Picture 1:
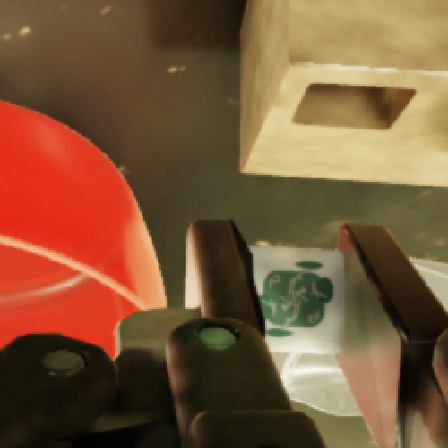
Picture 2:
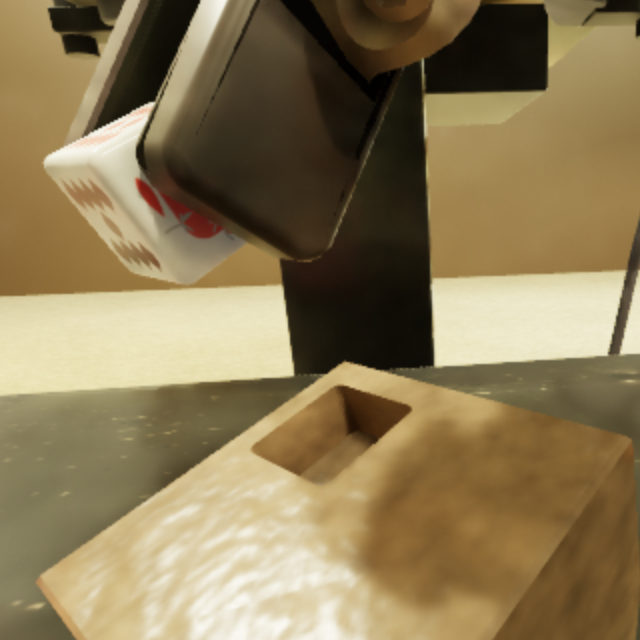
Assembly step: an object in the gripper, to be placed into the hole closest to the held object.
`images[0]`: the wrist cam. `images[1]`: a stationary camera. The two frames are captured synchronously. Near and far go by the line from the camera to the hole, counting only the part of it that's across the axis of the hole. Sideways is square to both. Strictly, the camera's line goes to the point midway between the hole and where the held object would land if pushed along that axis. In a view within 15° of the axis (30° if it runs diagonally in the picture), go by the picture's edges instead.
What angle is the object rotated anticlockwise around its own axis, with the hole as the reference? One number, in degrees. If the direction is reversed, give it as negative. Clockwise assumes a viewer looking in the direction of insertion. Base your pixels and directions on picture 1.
-0.3
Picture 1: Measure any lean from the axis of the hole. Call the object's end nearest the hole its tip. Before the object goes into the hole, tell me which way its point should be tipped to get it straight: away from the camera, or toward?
Away
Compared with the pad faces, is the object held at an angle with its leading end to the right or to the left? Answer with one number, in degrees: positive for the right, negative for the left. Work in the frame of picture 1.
1.1
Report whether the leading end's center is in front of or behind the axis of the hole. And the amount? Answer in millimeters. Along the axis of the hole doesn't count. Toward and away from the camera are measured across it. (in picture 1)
2.9 mm in front
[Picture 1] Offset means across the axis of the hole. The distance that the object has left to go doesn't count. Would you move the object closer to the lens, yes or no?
No
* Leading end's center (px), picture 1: [284, 251]
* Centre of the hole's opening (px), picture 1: [351, 107]
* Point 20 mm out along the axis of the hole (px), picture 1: [354, 219]
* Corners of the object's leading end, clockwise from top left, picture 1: [227, 253], [242, 244], [346, 249], [322, 258]
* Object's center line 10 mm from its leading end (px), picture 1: [283, 314]
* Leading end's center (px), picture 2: [209, 246]
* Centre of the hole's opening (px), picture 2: [331, 428]
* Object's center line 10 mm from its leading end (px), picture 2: [158, 173]
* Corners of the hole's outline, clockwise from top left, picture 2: [246, 449], [337, 383], [416, 407], [322, 488]
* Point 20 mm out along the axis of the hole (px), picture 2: [276, 301]
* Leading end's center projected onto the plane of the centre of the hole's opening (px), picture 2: [286, 409]
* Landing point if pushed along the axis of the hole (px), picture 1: [283, 102]
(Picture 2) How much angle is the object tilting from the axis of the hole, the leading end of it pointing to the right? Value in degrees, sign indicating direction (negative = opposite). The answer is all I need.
9.3
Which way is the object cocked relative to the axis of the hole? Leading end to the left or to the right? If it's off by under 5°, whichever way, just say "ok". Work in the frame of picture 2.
Right
